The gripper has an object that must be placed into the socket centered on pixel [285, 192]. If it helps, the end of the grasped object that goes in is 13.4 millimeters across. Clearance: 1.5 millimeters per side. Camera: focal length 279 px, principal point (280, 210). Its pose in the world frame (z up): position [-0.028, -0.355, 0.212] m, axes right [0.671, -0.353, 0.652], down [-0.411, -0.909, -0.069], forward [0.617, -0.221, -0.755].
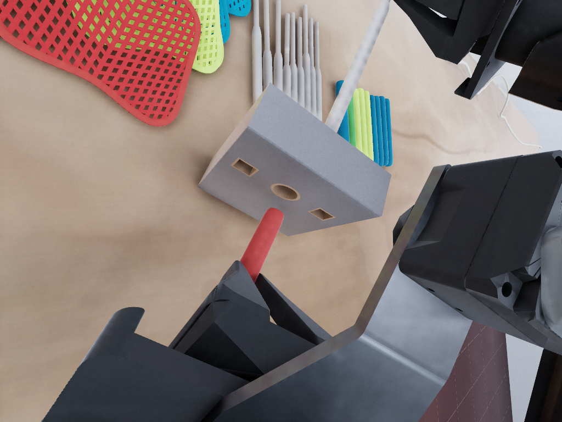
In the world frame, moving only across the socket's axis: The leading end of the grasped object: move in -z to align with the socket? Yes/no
no
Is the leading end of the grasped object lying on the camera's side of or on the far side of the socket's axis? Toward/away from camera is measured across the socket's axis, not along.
far side
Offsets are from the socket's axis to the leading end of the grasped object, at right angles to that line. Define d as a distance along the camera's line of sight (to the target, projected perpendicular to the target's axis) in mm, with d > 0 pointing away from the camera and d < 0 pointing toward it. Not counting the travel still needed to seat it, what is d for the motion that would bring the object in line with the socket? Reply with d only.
-11.3
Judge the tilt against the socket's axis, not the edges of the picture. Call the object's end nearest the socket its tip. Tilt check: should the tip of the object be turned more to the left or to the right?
left
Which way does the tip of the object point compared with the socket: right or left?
Right
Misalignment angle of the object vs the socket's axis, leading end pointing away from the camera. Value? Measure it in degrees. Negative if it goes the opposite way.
3
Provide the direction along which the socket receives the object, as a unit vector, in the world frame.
[0.81, 0.58, 0.00]
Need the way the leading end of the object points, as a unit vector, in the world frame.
[0.86, 0.51, -0.01]
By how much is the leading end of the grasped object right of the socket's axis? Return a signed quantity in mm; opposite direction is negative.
-0.7
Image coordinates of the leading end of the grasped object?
(276, 212)
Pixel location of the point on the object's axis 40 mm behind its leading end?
(249, 266)
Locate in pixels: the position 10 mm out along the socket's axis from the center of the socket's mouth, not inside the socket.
(279, 205)
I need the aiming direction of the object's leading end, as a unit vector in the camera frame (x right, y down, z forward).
[0.39, -0.82, 0.42]
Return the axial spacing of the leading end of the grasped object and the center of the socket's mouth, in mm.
10.4 mm
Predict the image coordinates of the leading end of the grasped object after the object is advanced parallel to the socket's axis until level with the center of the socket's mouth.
(281, 198)
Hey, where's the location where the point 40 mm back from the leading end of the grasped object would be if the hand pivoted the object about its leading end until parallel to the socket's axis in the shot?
(253, 269)
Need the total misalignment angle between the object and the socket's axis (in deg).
5°
